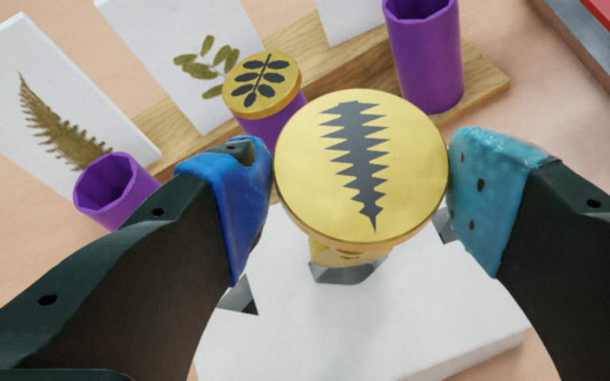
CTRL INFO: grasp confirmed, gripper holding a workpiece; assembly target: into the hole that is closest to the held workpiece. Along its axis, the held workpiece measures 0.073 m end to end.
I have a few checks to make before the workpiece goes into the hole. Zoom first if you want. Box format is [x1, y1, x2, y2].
[250, 140, 460, 350]
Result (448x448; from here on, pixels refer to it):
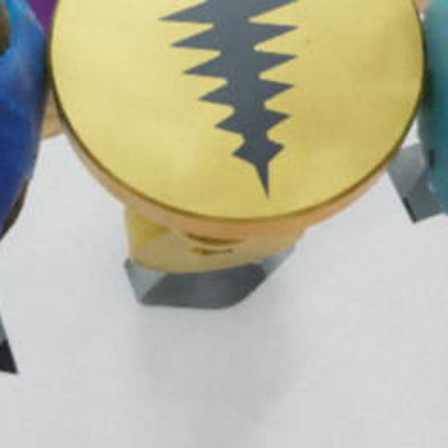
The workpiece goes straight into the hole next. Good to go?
Yes. It's lined up and straight, so push it straight in.
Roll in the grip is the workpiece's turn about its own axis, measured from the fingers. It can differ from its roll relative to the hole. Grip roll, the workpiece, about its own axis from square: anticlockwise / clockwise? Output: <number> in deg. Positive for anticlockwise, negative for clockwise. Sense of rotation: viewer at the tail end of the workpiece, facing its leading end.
7.7
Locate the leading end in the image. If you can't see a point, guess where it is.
(211, 248)
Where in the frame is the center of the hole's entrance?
(209, 255)
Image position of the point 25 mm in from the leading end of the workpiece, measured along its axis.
(217, 197)
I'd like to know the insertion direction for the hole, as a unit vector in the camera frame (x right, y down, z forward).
[0.03, 0.42, 0.91]
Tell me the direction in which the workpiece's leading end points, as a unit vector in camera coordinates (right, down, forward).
[0.05, 0.42, 0.91]
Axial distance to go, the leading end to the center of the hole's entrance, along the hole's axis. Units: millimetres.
4 mm
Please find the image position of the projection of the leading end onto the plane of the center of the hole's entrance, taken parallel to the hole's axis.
(210, 255)
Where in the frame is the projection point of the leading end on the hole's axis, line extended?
(211, 248)
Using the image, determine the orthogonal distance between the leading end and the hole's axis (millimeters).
0 mm
